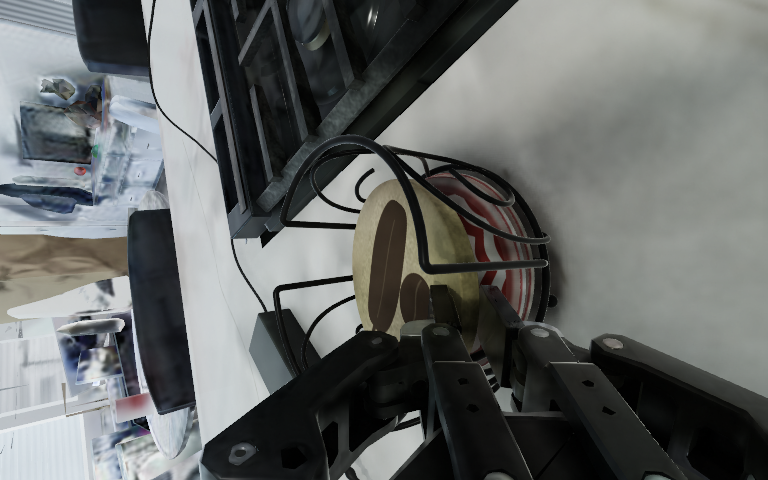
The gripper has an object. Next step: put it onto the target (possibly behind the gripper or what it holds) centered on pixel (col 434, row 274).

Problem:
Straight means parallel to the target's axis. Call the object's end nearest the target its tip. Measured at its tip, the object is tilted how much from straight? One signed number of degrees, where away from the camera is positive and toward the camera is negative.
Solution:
-11°
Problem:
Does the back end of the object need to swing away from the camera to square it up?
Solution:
No
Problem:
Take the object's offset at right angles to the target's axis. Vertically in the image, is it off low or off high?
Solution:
Low
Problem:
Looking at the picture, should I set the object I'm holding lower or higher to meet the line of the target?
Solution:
higher
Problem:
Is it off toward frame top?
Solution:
No
